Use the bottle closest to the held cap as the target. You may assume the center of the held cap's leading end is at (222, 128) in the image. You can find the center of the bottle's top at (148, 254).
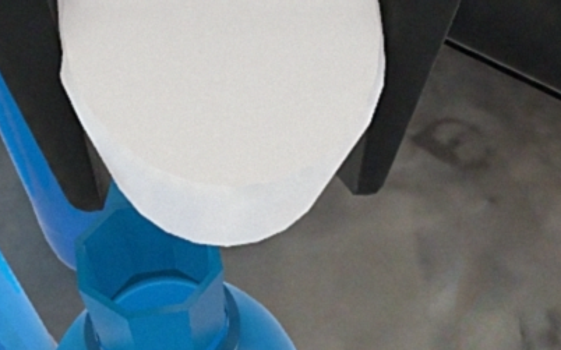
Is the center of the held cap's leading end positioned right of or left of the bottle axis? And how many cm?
right, 1.26 cm

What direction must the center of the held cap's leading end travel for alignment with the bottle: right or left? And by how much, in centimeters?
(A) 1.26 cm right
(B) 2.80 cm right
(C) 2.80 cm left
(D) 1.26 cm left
D

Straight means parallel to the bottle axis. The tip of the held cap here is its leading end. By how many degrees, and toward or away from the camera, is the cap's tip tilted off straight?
26 degrees, away from the camera.

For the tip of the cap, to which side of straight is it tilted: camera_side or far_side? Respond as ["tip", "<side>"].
["tip", "far_side"]
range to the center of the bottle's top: 10.2 cm
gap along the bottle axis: 2.73 cm
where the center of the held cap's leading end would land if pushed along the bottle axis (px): (223, 250)
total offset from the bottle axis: 1.26 cm
